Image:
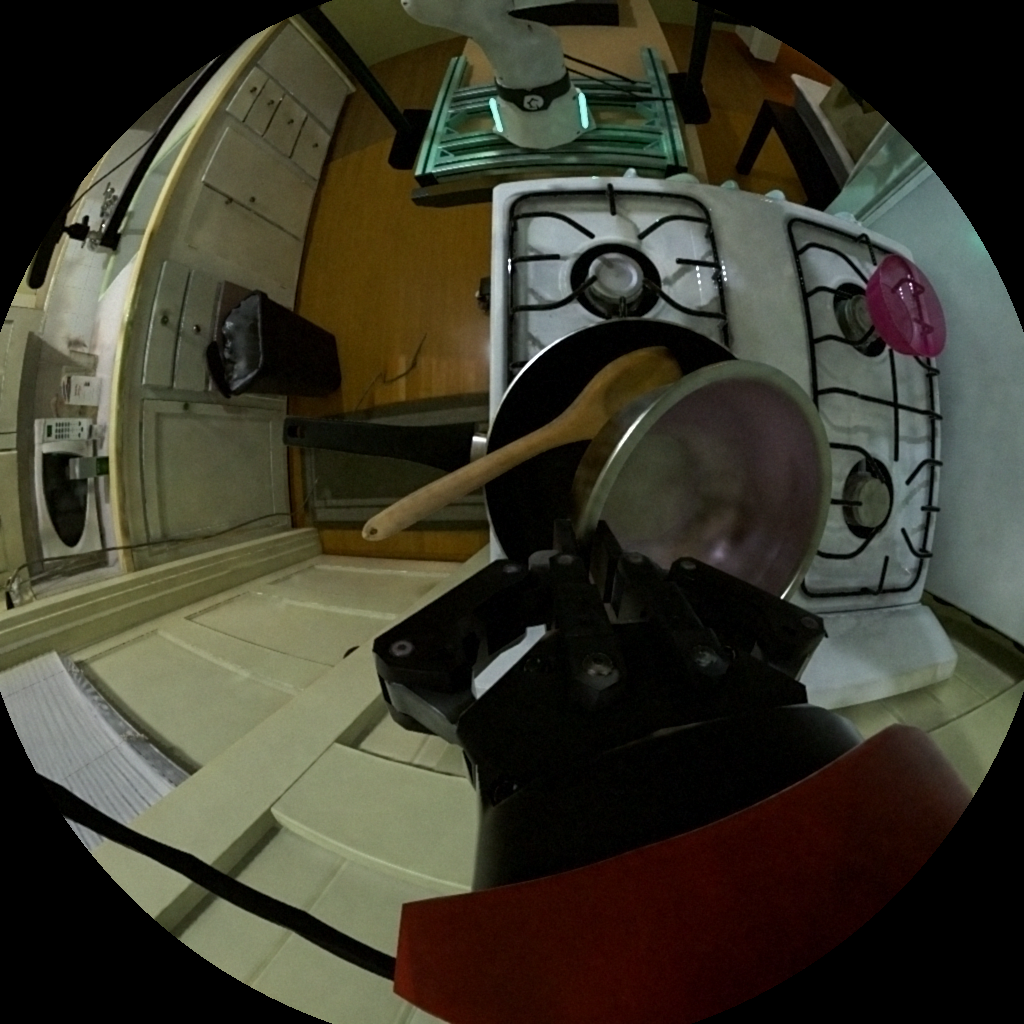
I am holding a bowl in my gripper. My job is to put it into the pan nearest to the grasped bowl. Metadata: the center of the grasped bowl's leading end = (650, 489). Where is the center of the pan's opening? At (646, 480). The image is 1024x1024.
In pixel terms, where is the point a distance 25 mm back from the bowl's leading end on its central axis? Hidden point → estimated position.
(669, 500)
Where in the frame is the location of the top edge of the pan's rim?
(644, 320)
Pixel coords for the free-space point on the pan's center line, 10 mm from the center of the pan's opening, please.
(648, 480)
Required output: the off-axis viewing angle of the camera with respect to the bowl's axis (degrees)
35.8
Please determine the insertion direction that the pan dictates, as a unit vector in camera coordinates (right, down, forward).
[0.20, -0.15, 0.97]
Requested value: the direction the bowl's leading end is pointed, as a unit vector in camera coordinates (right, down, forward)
[-0.18, -0.35, 0.92]
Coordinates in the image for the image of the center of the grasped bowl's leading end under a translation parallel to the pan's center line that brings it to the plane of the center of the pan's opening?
(643, 485)
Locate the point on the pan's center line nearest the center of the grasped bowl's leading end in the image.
(654, 483)
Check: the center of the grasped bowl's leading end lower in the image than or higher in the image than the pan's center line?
Lower
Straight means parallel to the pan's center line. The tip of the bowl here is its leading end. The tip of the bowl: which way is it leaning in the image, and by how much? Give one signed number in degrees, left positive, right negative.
21.9°
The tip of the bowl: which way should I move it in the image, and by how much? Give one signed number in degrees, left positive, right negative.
-21.9°
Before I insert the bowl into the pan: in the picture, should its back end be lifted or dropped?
Lifted
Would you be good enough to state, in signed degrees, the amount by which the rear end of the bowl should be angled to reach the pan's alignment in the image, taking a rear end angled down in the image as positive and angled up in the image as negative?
-11.6°
